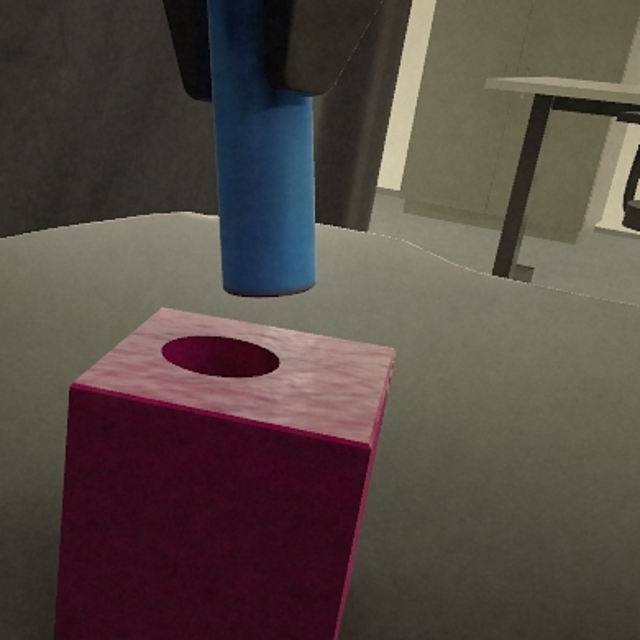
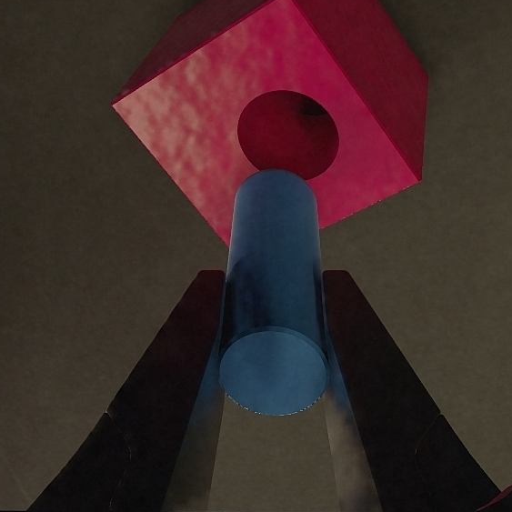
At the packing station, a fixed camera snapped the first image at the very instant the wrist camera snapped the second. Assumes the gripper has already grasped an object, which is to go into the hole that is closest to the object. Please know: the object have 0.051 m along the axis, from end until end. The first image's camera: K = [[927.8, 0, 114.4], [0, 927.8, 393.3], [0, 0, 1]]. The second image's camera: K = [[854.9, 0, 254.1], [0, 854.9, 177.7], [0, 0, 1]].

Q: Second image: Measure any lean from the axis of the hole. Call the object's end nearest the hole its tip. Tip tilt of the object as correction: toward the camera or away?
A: As correction, the tip should be tilted 7° toward the camera.
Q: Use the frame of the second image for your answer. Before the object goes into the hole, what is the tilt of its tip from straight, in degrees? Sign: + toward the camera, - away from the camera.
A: -7°
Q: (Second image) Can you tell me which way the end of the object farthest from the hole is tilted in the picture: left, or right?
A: Right
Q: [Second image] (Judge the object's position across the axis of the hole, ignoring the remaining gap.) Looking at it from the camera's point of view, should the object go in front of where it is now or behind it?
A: front
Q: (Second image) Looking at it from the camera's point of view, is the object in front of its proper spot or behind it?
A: behind
